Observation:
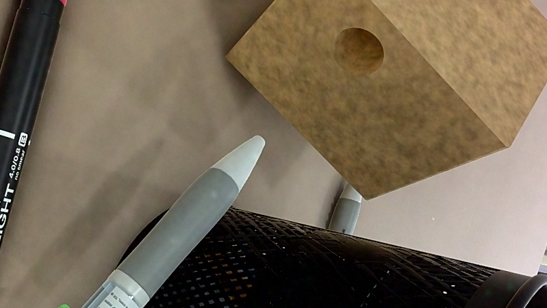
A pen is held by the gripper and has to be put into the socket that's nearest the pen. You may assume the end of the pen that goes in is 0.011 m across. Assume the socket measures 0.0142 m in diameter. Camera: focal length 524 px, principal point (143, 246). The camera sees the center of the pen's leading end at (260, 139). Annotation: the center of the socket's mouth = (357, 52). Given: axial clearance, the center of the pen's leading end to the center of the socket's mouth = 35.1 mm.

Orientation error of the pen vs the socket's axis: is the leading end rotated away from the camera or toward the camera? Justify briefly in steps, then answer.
Leading end at (260, 139)
50 mm back along its center line: (133, 283)
If it were straight, that would be at (141, 282)
The difference has a component of 6.7 px away from the camera
At about 1.29 px/mm, that's 6.7 / 1.29 = 5.2 mm
Its tail end leans asin(5.2 / 50) = 6° that way, so its leading end points toward the camera
Answer: toward
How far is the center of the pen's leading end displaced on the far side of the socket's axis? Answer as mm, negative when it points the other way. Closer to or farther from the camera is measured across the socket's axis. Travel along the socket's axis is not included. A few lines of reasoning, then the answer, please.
Leading end at (260, 139), socket at (357, 52)
Gap along the axis ≈ 35.1 mm
Pushed straight in, it lands at (326, 60)
Its miss has a component of 24.7 px away from the camera
Scale that way ≈ 3.07 px/mm
Offset = 24.7 / 3.07 = 8.0 mm
Answer: 8.0
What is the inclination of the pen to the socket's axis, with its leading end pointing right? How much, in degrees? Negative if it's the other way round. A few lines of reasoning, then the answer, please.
Leading end at (260, 139)
50 mm back along its center line: (133, 283)
If it were straight, that would be at (141, 282)
The difference has a component of 6.2 px left
At about 4.38 px/mm, that's 6.2 / 4.38 = 1.4 mm
Its tail end leans asin(1.4 / 50) = 2° that way, so its leading end points right
Answer: 2
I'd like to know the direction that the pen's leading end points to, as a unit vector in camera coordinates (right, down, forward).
[0.65, -0.72, 0.25]
